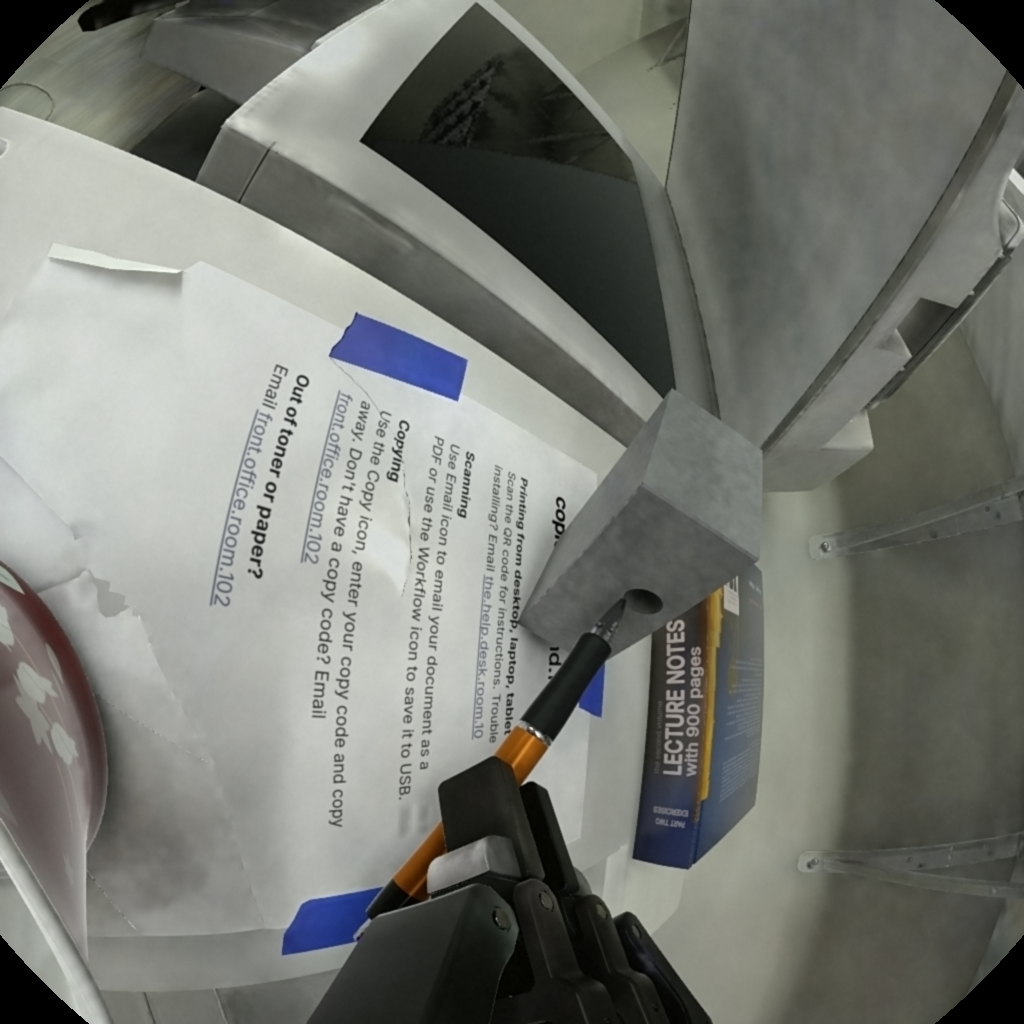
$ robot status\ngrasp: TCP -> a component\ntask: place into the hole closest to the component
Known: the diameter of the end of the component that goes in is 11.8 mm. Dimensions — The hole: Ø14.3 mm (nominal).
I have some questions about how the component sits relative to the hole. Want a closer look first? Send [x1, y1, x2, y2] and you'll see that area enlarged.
[550, 560, 750, 760]
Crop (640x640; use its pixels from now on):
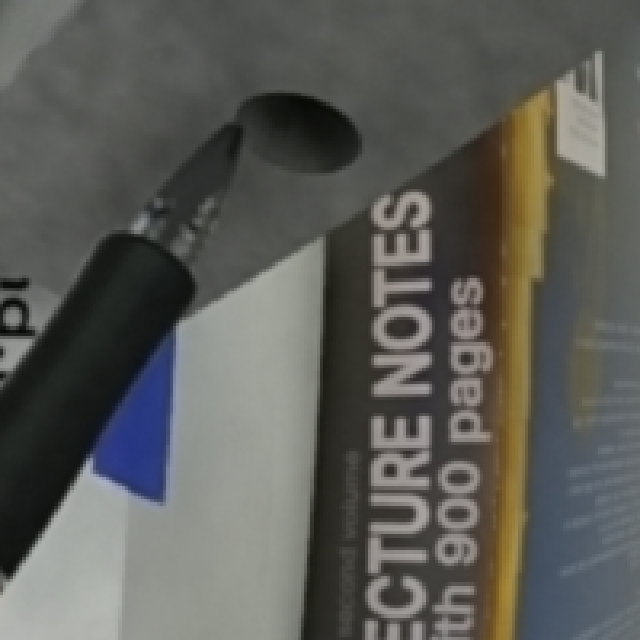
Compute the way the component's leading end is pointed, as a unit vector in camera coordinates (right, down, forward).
[0.58, -0.66, 0.48]
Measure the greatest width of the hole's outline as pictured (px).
130 px
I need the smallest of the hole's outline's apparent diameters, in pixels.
76 px
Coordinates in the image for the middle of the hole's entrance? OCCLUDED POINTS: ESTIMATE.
(297,134)
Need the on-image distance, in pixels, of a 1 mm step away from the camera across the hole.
5.4
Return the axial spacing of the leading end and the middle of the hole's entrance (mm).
2 mm
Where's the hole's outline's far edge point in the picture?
(285,169)
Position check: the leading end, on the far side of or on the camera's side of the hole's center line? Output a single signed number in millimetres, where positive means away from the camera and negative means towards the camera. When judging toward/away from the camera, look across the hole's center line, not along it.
-1
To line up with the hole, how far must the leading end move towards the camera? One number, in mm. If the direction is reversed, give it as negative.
-1
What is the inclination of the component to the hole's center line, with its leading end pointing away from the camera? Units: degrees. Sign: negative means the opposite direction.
-6
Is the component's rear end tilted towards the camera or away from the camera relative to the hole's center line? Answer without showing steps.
away
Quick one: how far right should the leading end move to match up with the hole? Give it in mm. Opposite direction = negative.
7
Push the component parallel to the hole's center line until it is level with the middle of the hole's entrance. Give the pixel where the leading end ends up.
(241,112)
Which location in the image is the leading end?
(235,129)
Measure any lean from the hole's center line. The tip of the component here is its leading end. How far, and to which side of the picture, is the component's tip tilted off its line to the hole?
12° to the right
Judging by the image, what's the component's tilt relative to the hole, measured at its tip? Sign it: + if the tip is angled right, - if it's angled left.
12°
